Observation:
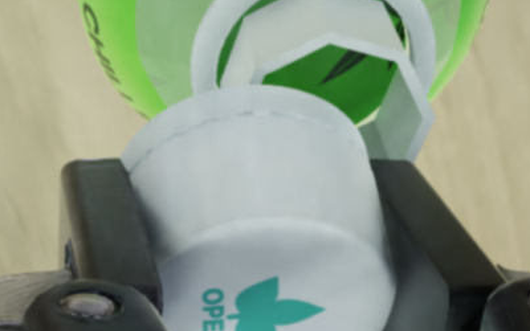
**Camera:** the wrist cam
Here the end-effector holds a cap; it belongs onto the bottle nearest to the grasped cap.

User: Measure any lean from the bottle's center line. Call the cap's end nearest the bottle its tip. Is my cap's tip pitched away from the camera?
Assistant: No.
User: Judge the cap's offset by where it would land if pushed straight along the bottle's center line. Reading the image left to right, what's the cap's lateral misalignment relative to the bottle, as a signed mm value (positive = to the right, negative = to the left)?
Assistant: -11.8 mm
